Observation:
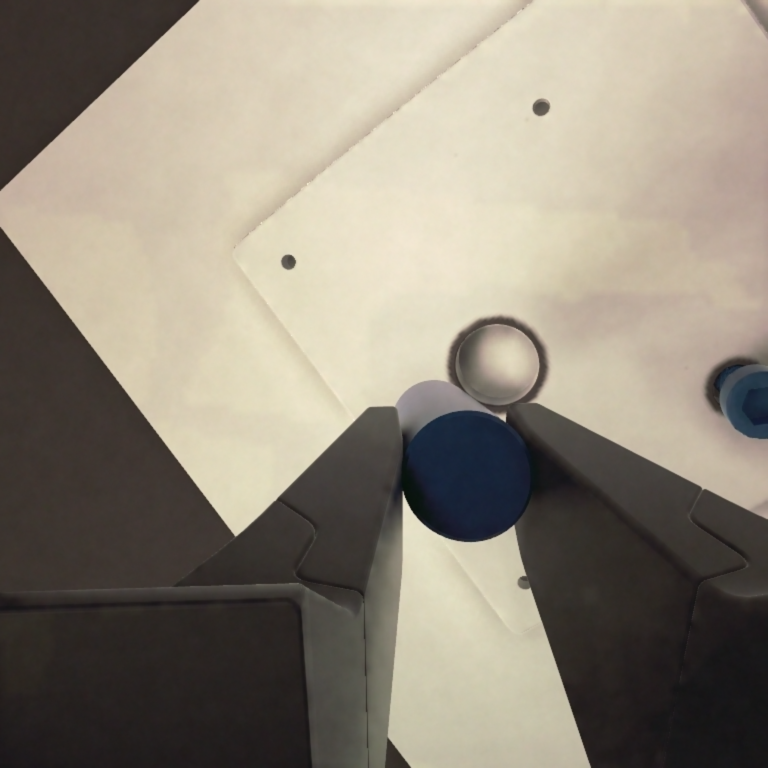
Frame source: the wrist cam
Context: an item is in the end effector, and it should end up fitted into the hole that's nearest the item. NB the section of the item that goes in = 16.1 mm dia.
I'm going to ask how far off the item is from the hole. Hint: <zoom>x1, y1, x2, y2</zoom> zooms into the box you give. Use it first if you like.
<zoom>260, 230, 690, 660</zoom>
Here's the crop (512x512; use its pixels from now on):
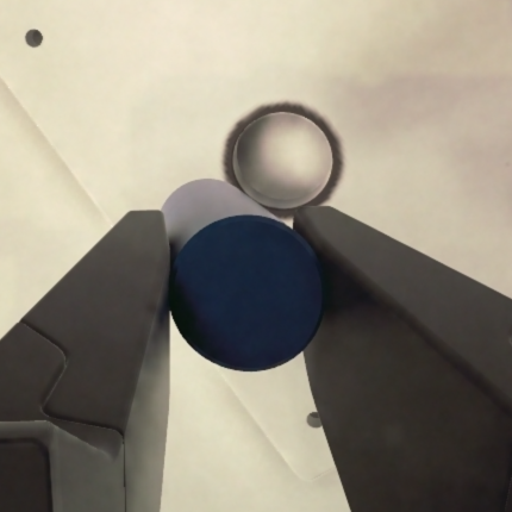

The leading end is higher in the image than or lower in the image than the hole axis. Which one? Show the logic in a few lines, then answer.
Leading end at (208, 230), hole at (281, 161)
Gap along the axis ≈ 32.1 mm
Pushed straight in, it lands at (229, 185)
Its miss has a component of 25.1 px toward the bottom of the picture
Scale that way ≈ 5.35 px/mm
Offset = 25.1 / 5.35 = 4.7 mm
So: Lower

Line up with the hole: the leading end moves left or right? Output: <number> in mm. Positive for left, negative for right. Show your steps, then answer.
Leading end at (208, 230), hole at (281, 161)
Gap along the axis ≈ 32.1 mm
Pushed straight in, it lands at (229, 185)
Its miss has a component of 51.7 px left
Scale that way ≈ 5.49 px/mm
Offset = 51.7 / 5.49 = 9.4 mm
So: -9.4

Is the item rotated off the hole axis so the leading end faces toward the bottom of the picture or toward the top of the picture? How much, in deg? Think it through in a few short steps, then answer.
Leading end at (208, 230)
30 mm back along its center line: (229, 263)
If it were straight, that would be at (177, 296)
The difference has a component of 34.1 px toward the top of the picture
At about 7.99 px/mm, that's 34.1 / 7.99 = 4.3 mm
Its tail end leans asin(4.3 / 30) = 8° that way, so its leading end points toward the bottom of the picture
So: Down, 8 deg

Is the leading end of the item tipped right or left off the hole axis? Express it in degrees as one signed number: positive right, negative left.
-12

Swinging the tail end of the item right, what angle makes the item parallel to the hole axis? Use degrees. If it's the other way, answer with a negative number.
-12

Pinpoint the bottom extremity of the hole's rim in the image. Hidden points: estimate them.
(280, 210)

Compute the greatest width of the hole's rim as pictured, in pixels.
100 px

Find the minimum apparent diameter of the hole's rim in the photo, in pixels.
97 px

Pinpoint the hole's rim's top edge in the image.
(283, 112)

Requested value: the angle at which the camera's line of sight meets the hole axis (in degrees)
11 deg

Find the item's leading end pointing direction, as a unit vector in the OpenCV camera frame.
[-0.02, -0.08, 1.00]

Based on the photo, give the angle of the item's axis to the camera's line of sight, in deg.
9 deg

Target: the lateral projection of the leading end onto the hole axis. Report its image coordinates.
(272, 203)
